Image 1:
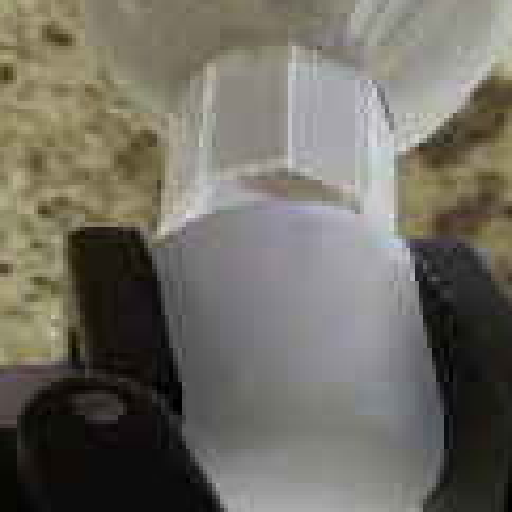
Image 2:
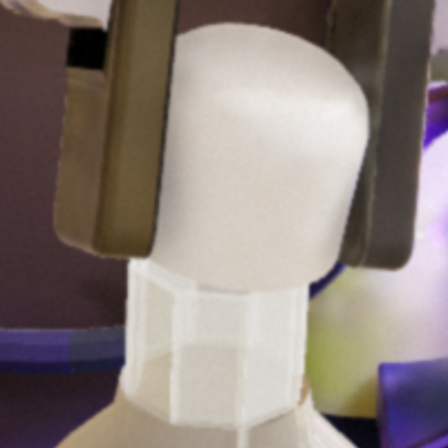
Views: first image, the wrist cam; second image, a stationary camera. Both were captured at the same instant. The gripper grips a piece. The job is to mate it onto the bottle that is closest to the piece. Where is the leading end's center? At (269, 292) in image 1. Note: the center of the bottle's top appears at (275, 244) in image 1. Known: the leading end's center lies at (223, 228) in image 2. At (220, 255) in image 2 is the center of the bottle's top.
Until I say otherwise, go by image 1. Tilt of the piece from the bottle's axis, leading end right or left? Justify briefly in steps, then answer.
Leading end at (269, 292)
20 mm back along its center line: (294, 465)
If it were straight, that would be at (259, 450)
The difference has a component of 36.4 px right
At about 11.35 px/mm, that's 36.4 / 11.35 = 3.2 mm
Its rear end leans asin(3.2 / 20) = 9° that way, so its leading end points left
Answer: Left
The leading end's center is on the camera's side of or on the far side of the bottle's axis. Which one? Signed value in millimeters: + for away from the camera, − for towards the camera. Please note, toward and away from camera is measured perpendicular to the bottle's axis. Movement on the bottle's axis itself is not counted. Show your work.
Image 1: leading end at (269, 292), bottle at (275, 244)
Image 2: leading end at (223, 228), bottle at (220, 255)
Let g be the gap along the axis, d the offset away from image 1's camera, and s the offset to the right in image 1
s ≈ -0.3 mm
In image 1 it looks 4.7 mm out along the axis: 0.69 g + 0.72 d = 4.7
In image 2 it looks 3.4 mm out along the axis: 0.88 g - 0.44 d + 0.16 s = 3.4
Solving: g = 4.9 mm, d = 1.9 mm
Answer: 1.9
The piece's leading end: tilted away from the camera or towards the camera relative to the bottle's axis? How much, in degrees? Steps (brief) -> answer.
If it were straight, the piece would be seen about 46° from end-on
It's seen about 53° from end-on
Its rear end leans 53 - 46 = 7° away from the camera, so its leading end points towards the camera
Answer: Towards, 7 degrees
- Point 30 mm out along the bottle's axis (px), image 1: (260, 483)
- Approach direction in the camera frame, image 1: [0.18, -0.64, 0.74]
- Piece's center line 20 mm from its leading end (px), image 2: (260, 88)
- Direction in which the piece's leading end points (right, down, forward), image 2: [-0.24, 0.85, 0.47]
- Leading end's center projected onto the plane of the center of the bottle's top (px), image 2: (222, 263)
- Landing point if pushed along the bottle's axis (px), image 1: (271, 257)
